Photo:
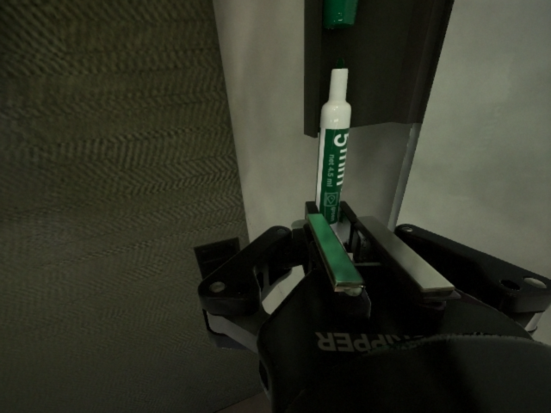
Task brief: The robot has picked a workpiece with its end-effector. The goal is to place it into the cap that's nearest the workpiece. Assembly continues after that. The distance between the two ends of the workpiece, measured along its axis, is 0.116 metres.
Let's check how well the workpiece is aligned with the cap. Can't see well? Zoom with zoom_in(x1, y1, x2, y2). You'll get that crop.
zoom_in(260, 0, 420, 160)
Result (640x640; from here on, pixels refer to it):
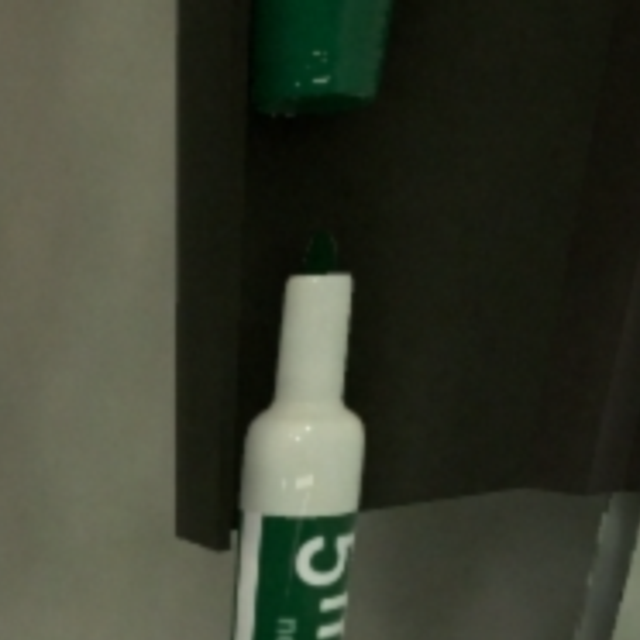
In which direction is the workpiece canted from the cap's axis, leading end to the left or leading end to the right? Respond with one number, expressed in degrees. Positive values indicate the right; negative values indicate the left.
-0.6
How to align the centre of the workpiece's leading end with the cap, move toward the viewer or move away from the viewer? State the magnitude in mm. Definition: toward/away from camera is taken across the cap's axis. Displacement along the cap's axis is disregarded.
Can't tell exactly from this view: probably between 2.0 mm toward and 9.0 mm away. I'd look again from closer, or from another side.
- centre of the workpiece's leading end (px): (323, 231)
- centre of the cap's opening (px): (313, 104)
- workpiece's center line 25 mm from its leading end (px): (304, 435)
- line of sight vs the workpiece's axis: 85.7°
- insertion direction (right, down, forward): [-0.02, -0.86, -0.51]
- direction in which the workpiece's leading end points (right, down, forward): [-0.03, -0.88, -0.48]
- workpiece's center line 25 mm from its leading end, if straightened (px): (302, 434)
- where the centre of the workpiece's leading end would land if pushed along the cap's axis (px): (337, 99)
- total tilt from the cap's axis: 1.8°
